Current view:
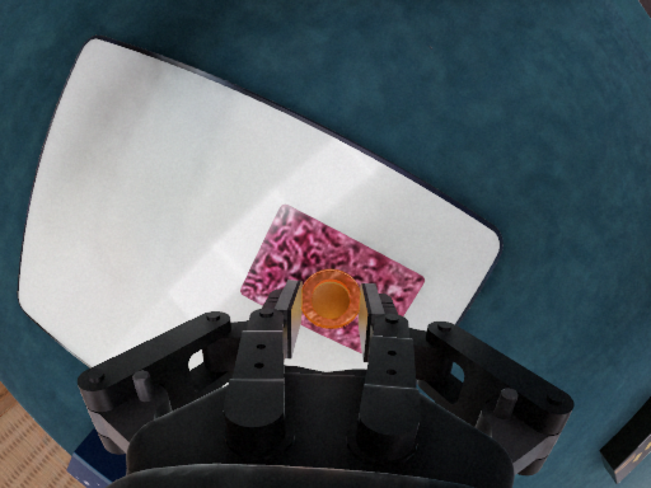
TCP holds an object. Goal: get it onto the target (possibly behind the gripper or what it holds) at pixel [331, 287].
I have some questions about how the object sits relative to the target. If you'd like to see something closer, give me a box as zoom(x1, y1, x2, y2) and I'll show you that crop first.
zoom(170, 120, 530, 480)
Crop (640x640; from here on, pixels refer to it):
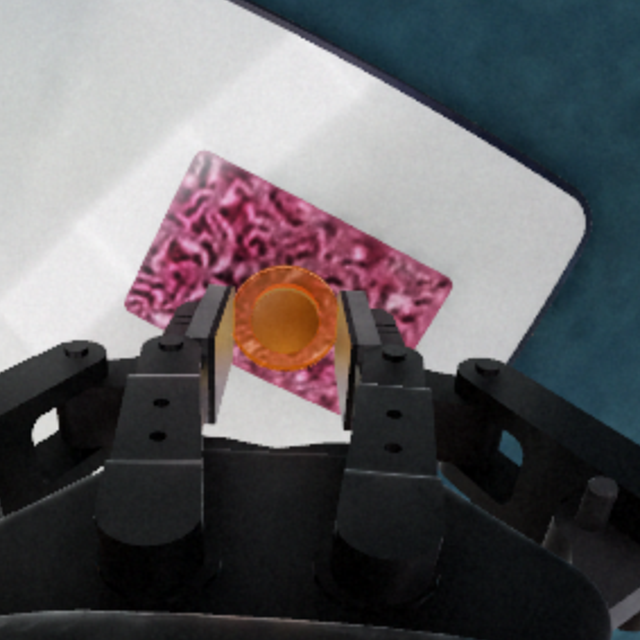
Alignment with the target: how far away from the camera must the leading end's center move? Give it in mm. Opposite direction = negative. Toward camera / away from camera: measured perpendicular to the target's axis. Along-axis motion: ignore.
0.4
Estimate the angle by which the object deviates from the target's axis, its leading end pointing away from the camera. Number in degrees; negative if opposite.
1
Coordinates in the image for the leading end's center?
[285, 315]
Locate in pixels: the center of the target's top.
[287, 297]
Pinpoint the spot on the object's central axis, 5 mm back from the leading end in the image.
[285, 322]
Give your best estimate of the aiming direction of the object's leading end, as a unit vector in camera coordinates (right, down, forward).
[0.03, -0.17, 0.98]
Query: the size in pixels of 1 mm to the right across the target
3.3
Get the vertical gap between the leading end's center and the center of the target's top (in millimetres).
17.2
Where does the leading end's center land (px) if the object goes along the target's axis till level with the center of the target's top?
[286, 295]
